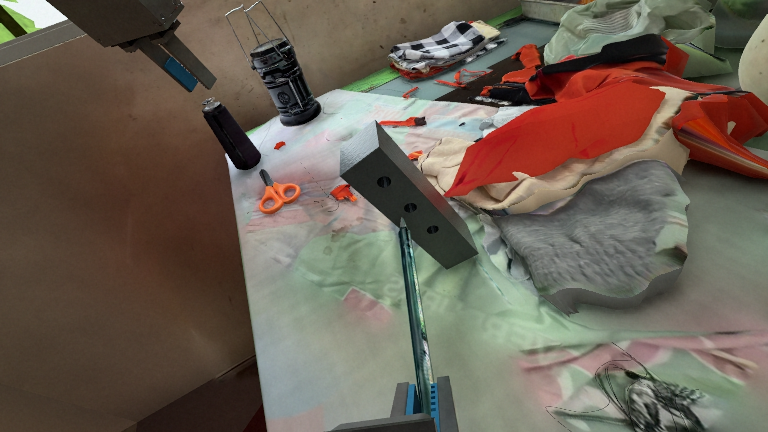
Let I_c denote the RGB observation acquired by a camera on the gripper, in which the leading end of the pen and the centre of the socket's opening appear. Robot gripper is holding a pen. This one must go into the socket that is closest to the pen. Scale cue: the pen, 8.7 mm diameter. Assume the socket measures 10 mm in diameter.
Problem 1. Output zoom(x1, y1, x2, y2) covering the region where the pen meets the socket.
zoom(340, 160, 440, 260)
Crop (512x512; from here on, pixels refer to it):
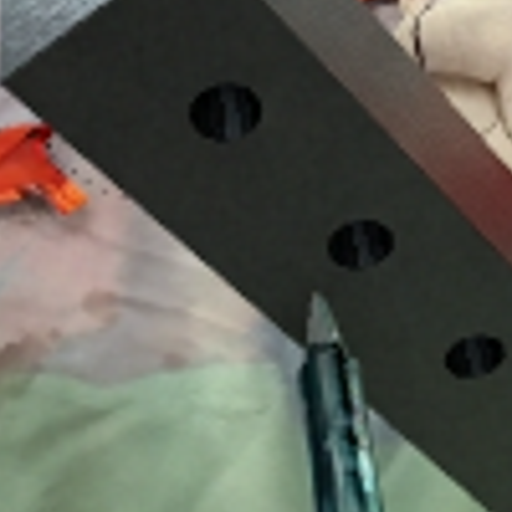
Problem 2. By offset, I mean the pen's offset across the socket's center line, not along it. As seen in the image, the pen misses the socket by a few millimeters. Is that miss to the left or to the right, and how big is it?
To the left, 7.6 mm
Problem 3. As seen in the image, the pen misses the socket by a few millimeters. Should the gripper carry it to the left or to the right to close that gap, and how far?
To the right, 7.6 mm
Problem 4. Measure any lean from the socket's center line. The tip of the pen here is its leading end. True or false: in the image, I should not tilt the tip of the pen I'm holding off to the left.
False
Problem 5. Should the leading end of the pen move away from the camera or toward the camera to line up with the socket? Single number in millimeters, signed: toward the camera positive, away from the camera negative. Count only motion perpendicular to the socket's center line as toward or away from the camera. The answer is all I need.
-6.1
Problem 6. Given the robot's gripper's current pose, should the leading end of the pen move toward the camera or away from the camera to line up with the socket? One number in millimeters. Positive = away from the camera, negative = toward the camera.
+6.1
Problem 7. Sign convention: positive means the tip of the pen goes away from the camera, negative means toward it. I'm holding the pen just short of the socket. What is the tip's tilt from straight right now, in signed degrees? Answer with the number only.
-6
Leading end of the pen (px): (317, 289)
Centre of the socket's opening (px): (360, 244)
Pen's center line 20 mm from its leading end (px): (333, 403)
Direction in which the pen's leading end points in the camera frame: [-0.07, -0.76, 0.64]
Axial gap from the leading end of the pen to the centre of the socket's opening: 13.9 mm
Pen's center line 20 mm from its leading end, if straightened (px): (336, 392)
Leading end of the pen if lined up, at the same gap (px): (375, 308)
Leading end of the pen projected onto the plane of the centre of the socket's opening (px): (304, 225)
